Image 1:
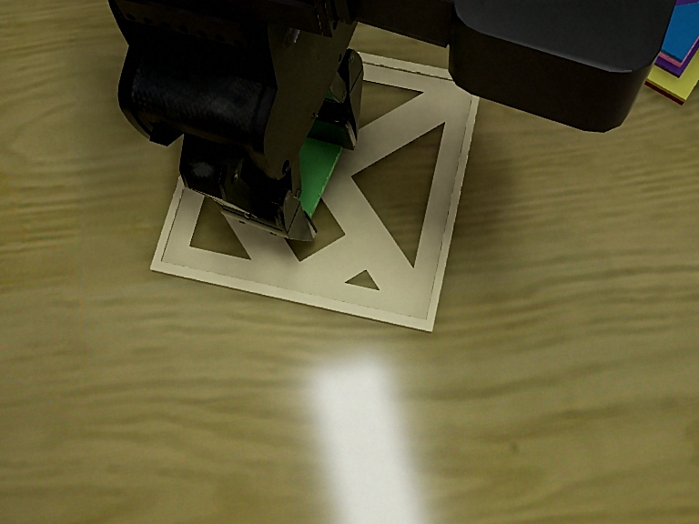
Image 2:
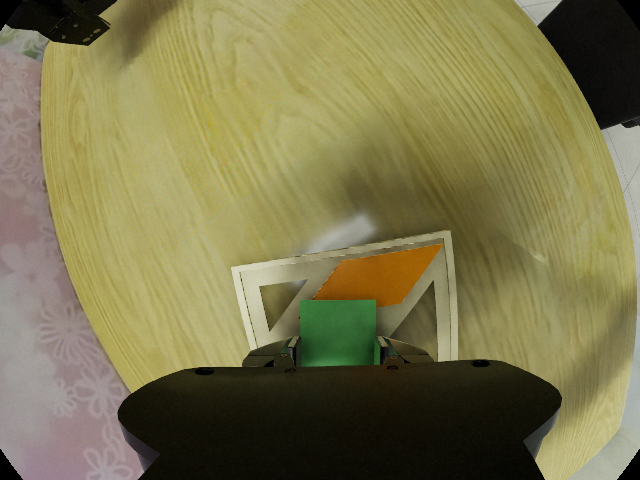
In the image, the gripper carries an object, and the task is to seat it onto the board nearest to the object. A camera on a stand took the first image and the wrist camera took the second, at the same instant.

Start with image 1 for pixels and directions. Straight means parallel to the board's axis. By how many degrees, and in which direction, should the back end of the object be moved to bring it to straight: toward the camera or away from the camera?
7°, toward the camera

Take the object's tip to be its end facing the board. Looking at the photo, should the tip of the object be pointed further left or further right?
It should be pointed further left.

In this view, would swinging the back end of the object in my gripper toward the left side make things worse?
Yes

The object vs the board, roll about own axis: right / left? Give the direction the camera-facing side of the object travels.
Left

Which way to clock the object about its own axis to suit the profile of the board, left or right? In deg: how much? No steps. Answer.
Right, 9°

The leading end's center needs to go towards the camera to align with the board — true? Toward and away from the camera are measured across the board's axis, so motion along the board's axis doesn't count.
No

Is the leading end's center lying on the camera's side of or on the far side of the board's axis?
Camera's side

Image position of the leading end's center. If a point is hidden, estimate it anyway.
(283, 174)

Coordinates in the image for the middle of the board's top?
(323, 170)

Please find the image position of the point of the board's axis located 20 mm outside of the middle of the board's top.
(321, 152)

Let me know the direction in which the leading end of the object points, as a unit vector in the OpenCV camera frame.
[0.18, 0.38, 0.91]

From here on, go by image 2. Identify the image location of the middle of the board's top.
(356, 353)

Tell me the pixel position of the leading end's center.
(338, 336)

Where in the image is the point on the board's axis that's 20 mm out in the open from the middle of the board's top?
(358, 370)

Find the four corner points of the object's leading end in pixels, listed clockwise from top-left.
(300, 299), (375, 299), (374, 370), (301, 370)

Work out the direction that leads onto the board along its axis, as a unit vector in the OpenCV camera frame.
[0.07, -0.06, 1.00]

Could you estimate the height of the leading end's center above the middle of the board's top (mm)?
7 mm

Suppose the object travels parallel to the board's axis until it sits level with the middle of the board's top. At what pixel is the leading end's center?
(338, 332)

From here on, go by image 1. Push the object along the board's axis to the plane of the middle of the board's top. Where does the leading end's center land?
(284, 180)
